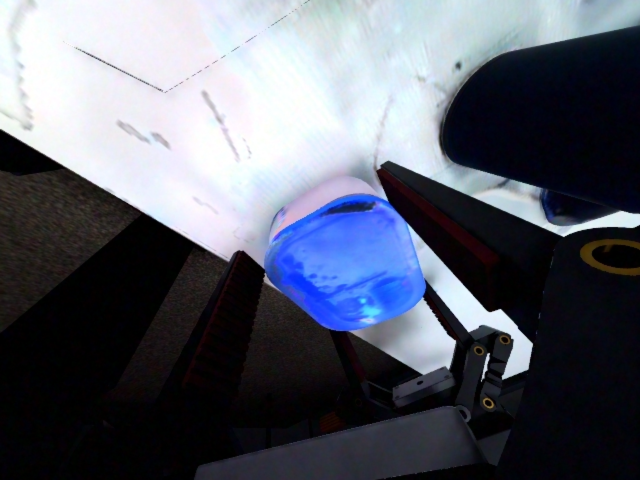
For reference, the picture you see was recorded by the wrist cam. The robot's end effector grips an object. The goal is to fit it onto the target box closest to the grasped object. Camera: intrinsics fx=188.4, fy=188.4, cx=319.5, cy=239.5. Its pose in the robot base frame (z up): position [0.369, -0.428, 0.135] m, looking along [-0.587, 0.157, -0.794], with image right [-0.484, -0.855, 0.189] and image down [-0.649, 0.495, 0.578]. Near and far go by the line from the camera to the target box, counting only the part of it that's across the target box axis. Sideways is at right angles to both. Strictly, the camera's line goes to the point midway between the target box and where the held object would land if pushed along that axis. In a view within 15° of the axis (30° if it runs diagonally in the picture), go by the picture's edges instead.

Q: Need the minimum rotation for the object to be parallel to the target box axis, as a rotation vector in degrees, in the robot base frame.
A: [5, -1, 0]
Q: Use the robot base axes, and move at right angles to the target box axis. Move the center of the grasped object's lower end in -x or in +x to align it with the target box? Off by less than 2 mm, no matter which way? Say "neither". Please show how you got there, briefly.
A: Move right ≈ 0.8 mm, along [-0.13, -0.99, 0.00]
Move away from the camera ≈ 0.1 mm, along [-0.99, 0.13, 0.00]
x: 0.8 × -0.13 + 0.1 × -0.99 = -0.2 mm
So: neither
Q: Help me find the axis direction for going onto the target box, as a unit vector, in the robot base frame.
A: [0.00, 0.00, -1.00]
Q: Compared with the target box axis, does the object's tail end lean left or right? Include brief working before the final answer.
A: Leading end at (352, 279)
10 mm back along its center line: (355, 289)
If it were straight, that would be at (357, 289)
The difference has a component of 1.3 px left
At about 1.37 px/mm, that's 1.3 / 1.37 = 0.9 mm
Its tail end leans asin(0.9 / 10) = 5° that way, so its leading end points right
So: left
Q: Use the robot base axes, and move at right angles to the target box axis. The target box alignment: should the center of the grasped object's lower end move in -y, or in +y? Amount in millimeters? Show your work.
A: Move right ≈ 0.8 mm, along [-0.13, -0.99, 0.00]
Move away from the camera ≈ 0.1 mm, along [-0.99, 0.13, 0.00]
y: 0.8 × -0.99 + 0.1 × 0.13 = -0.8 mm
So: 0.8 mm -y
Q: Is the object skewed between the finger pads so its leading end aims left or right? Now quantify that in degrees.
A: Hard to tell from this view: probably between 17° left and 11° right. I'd look again from closer, or from another side.
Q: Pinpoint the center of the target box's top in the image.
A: (351, 273)
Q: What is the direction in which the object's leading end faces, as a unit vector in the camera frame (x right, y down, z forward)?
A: [-0.10, -0.61, 0.79]
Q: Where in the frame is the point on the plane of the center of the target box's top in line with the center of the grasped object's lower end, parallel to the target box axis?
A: (350, 273)
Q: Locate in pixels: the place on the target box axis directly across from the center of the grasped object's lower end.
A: (353, 278)
